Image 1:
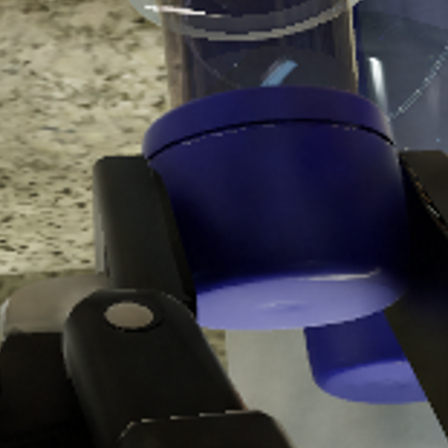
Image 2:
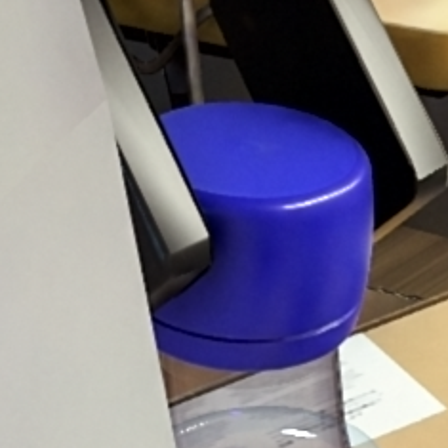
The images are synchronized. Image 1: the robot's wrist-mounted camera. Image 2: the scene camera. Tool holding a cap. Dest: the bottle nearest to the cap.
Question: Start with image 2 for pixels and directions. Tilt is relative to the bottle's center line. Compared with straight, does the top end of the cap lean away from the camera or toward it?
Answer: toward
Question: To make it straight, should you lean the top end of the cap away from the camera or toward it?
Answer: away
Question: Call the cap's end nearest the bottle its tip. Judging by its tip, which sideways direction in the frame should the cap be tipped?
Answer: Right
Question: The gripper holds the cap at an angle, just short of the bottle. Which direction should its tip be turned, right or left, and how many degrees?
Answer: Right, 6 degrees
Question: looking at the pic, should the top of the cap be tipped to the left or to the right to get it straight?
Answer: left
